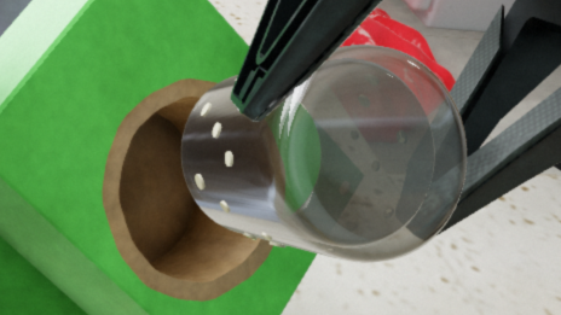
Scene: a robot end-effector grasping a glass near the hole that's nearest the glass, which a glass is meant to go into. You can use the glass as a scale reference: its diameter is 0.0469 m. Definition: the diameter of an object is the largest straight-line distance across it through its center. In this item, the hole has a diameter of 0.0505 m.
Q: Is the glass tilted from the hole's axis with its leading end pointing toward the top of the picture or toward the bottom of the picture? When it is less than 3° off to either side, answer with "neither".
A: neither
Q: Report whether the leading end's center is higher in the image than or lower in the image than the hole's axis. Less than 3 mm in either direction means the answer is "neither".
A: higher
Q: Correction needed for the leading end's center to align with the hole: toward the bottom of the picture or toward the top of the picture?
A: down
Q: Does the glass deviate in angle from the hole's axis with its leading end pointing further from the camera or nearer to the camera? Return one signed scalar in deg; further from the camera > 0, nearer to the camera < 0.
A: 13
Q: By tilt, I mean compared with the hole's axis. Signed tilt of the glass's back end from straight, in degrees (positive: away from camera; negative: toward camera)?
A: -13°
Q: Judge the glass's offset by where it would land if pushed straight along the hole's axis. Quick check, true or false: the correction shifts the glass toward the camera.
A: True
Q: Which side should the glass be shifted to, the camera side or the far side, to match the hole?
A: The camera side, 10.2 mm.
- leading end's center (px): (253, 153)
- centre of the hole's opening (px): (199, 188)
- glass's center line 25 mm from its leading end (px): (296, 152)
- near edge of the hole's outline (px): (118, 189)
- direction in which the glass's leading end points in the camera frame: [-0.32, 0.08, 0.94]
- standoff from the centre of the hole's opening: 10.5 mm
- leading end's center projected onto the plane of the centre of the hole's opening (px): (230, 153)
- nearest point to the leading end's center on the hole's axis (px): (222, 189)
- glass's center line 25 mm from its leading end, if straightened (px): (315, 152)
